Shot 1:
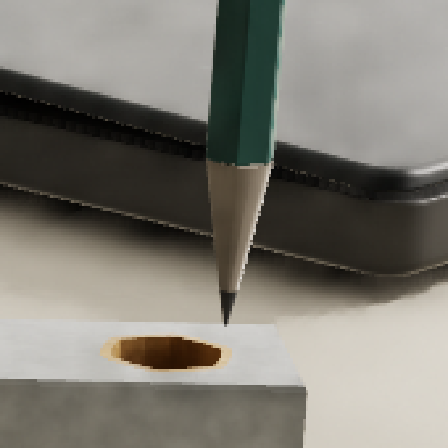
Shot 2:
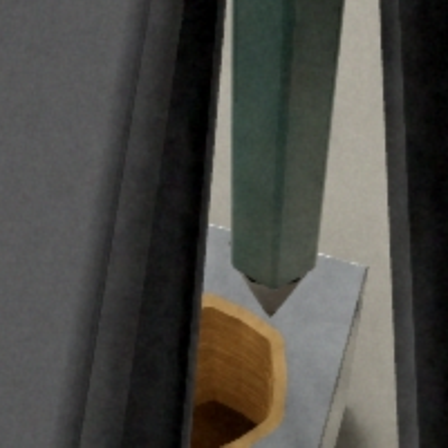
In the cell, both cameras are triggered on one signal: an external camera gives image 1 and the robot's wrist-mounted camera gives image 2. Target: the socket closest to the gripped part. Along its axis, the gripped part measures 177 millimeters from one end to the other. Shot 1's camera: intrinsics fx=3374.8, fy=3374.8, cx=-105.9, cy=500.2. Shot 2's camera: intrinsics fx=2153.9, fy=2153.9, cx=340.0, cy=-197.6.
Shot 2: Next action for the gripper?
Shift the gripped part 5.5 mm left and 4.2 mm closer to the camera. Then guide it straight in.
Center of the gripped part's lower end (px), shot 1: (225, 325)
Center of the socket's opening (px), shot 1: (166, 352)
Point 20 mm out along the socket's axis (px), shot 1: (178, 169)
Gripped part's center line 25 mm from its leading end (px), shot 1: (244, 92)
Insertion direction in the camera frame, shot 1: [-0.04, 0.94, 0.33]
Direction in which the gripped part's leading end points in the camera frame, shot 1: [-0.05, 0.94, 0.33]
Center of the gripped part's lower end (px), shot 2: (270, 315)
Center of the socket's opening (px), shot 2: (206, 378)
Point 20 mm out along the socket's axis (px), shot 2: (203, 309)
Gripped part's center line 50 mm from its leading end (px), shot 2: (282, 80)
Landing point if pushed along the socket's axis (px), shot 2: (269, 329)
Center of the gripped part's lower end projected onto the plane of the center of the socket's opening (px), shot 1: (222, 365)
